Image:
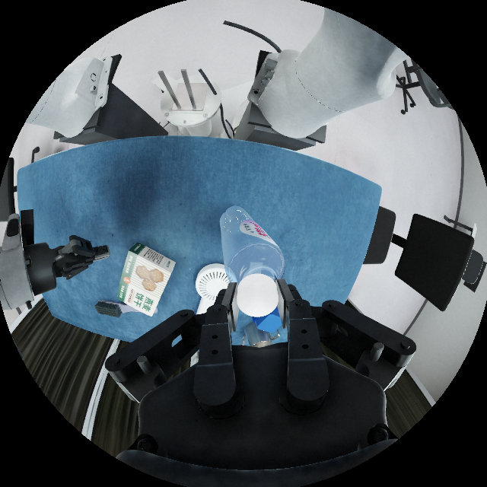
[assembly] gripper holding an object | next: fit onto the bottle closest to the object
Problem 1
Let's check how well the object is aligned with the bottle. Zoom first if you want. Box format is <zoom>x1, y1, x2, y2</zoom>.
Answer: <zoom>200, 220, 300, 320</zoom>
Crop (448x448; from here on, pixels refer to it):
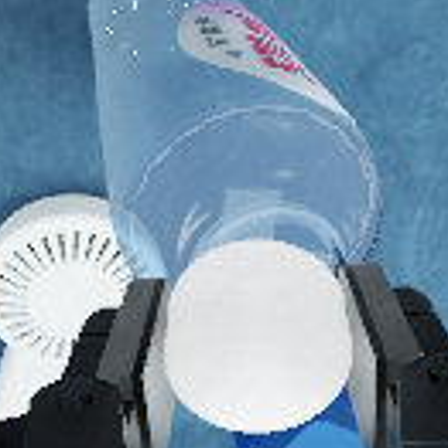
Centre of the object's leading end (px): [256, 318]
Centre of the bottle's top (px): [270, 278]
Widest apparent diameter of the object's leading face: 177 px
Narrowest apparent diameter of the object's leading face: 148 px
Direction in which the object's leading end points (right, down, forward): [0.05, -0.27, 0.96]
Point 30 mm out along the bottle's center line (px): [312, 377]
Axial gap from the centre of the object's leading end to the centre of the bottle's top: 12.6 mm
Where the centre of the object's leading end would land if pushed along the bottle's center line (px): [242, 279]
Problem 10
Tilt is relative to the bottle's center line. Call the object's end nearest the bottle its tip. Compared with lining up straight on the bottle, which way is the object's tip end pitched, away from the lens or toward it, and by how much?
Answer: Away from the lens, 9°
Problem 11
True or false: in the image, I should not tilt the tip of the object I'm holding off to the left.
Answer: False
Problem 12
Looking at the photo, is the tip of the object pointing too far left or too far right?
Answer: It's pointing too far right.
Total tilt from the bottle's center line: 13°
